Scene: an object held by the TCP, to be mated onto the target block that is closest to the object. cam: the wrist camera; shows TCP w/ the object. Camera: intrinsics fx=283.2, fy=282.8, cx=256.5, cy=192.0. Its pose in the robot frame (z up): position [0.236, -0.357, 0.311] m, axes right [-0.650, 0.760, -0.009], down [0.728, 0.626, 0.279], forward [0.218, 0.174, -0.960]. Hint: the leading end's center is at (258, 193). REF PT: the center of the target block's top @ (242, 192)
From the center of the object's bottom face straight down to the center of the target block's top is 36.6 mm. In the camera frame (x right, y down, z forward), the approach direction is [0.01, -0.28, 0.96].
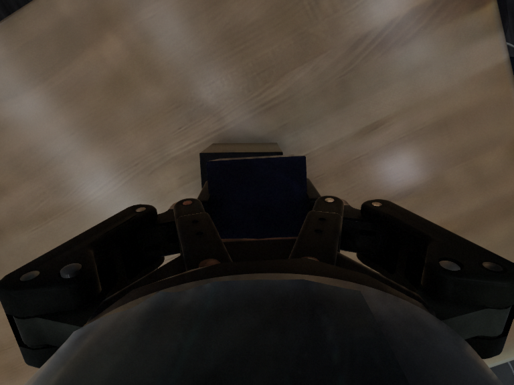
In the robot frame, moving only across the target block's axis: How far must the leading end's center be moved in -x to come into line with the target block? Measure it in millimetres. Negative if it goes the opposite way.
-16.5
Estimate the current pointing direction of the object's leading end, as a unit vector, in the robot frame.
[0.10, 0.08, -0.99]
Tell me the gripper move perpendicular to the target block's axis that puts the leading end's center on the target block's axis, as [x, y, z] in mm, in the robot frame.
[16.5, -3.3, 0.0]
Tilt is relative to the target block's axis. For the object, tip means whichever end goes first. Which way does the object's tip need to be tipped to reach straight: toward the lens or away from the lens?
Toward the lens, by 8°.
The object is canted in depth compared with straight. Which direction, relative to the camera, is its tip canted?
Away from the camera
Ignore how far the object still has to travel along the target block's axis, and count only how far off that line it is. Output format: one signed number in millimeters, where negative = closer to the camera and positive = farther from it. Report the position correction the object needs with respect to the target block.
12.0
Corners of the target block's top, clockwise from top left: (198, 152), (283, 151), (282, 229), (204, 230)
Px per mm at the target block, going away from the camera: 1.2
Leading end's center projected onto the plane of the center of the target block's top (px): (258, 180)
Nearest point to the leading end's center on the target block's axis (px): (238, 207)
